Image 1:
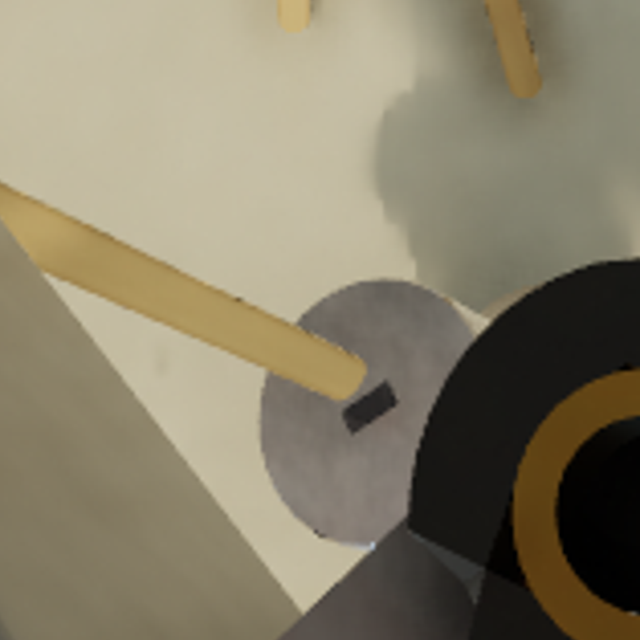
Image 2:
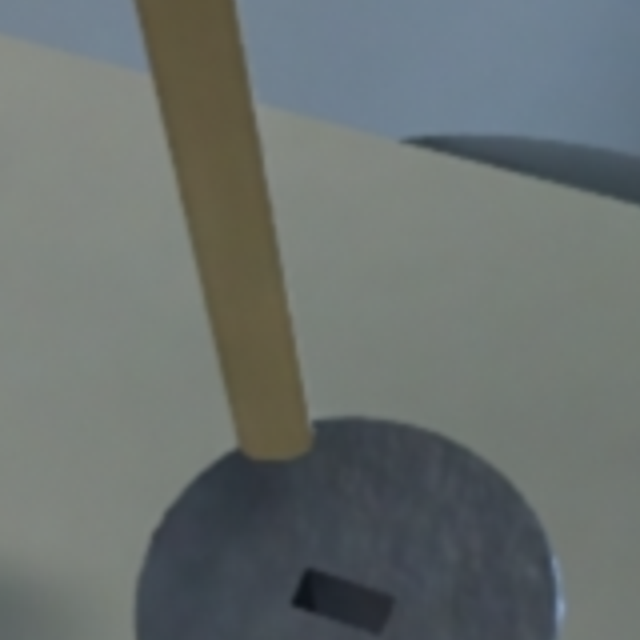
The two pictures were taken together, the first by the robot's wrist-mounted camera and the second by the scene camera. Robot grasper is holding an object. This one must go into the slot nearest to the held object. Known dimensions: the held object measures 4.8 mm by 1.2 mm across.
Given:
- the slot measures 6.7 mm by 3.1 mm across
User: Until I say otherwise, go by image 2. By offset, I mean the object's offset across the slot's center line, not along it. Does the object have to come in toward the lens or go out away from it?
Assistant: in
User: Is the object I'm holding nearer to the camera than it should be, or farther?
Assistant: It's farther than it should be.
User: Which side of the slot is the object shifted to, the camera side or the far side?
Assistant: The far side, 5.4 mm.
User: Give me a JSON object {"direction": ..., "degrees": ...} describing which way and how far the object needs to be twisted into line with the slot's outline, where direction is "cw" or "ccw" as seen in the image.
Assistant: {"direction": "cw", "degrees": 25}
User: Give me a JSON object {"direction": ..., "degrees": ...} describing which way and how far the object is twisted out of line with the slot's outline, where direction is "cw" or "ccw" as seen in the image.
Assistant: {"direction": "ccw", "degrees": 25}
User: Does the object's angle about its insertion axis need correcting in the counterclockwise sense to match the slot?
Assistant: No.
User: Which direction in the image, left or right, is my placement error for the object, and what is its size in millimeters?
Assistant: Left, 2.8 mm
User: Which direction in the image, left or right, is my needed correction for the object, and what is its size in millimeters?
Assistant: Right, 2.8 mm
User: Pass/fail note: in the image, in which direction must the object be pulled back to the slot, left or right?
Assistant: Right
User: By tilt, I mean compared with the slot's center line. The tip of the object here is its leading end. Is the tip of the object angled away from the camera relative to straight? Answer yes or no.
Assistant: no
